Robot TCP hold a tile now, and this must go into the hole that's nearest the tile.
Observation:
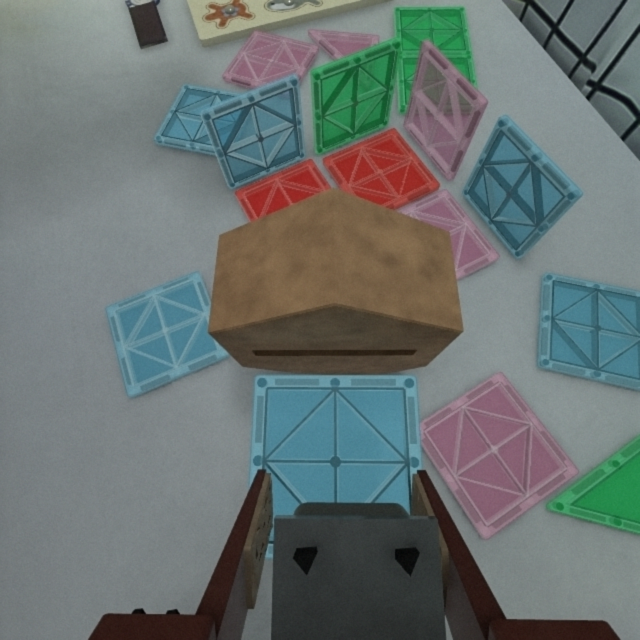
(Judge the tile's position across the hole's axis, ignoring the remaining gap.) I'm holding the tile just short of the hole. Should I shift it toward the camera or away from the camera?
I should shift it away from the camera.

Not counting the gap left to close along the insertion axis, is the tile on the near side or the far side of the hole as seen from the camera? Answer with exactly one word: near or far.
near

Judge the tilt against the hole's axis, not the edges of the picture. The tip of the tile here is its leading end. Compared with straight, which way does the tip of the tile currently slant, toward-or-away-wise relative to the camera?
Toward the camera
